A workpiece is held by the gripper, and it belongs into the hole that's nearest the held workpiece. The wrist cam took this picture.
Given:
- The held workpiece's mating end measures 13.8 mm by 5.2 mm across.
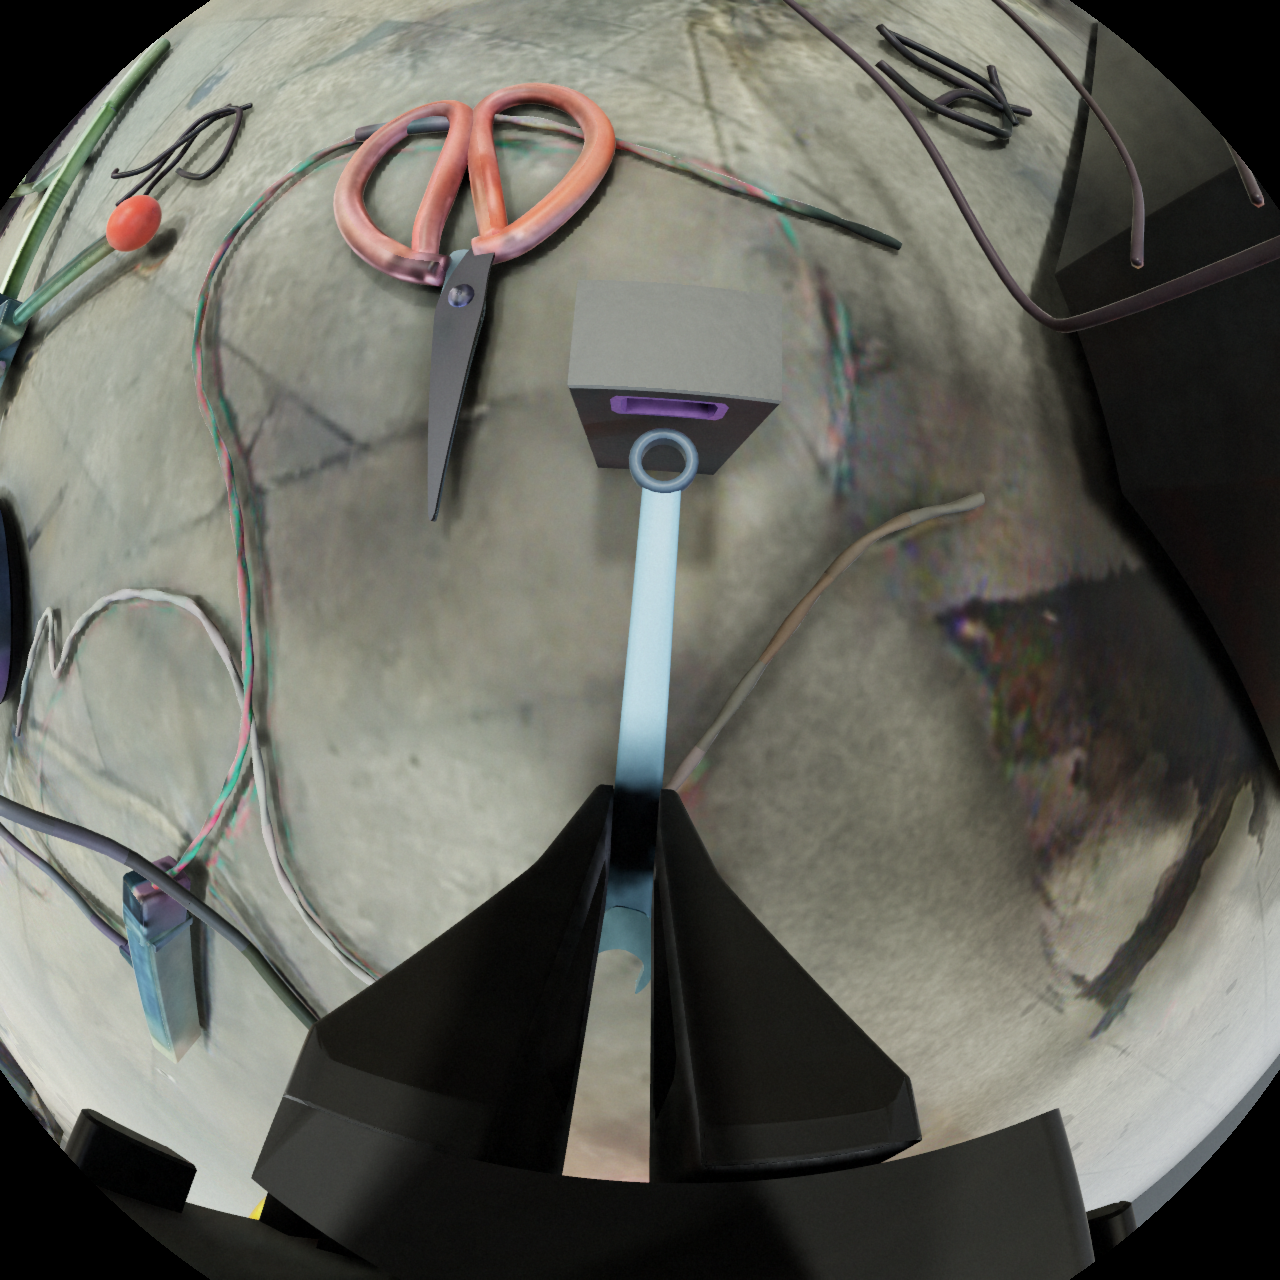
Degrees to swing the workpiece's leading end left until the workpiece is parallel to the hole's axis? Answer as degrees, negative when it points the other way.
1.1
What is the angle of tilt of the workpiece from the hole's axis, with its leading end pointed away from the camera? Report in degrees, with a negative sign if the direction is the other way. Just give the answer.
6.1
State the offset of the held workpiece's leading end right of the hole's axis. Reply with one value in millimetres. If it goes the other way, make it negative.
-0.3
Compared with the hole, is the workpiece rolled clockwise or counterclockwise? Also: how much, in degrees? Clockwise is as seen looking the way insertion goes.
2.7° counterclockwise
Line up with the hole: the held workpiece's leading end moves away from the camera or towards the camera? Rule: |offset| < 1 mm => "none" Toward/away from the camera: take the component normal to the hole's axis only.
towards
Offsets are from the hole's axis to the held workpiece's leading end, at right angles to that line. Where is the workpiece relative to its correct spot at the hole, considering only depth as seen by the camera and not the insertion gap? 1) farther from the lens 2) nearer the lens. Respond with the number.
1
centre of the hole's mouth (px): [668, 408]
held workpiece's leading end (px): [666, 430]
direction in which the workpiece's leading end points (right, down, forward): [0.08, -1.00, -0.04]
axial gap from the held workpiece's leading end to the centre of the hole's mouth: 3.2 mm
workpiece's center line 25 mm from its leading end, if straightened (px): [659, 551]
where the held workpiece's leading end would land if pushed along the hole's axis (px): [666, 415]
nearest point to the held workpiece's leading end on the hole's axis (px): [667, 423]
